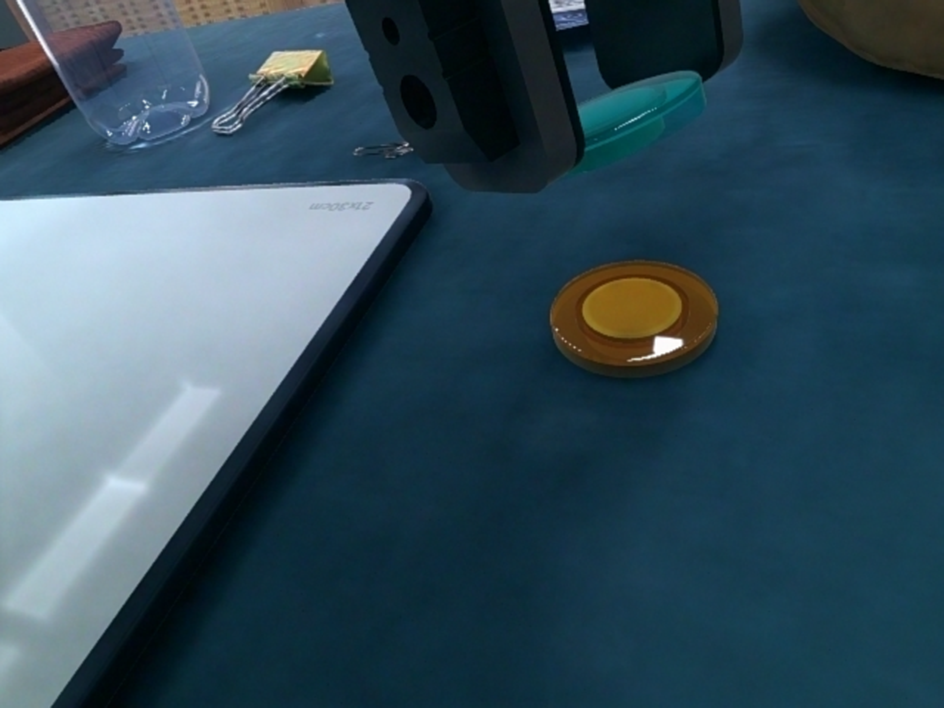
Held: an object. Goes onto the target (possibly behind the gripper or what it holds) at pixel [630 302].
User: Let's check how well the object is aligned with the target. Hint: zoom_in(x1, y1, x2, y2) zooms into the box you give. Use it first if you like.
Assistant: zoom_in(370, 0, 880, 510)
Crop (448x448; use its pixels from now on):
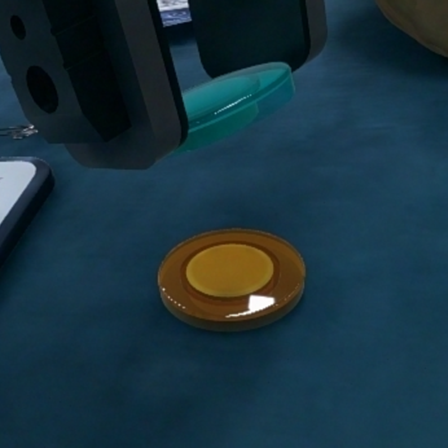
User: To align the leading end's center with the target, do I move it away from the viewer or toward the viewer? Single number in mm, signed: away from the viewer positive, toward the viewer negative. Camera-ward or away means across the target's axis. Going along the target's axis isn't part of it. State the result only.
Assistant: 3.6
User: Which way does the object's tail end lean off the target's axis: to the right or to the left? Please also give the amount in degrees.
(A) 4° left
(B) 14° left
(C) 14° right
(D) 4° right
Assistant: B
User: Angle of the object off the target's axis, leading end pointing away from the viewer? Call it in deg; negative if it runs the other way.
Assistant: -11
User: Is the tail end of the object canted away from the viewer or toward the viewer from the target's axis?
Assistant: away
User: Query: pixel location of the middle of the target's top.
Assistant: x=228, y=265
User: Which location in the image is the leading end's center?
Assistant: x=205, y=131
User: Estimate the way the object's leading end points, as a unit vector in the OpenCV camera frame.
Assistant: [0.40, 0.82, 0.42]
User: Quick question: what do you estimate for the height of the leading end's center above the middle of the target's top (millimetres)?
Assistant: 32.0 mm
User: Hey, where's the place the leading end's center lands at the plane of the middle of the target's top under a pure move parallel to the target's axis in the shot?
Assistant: x=215, y=276
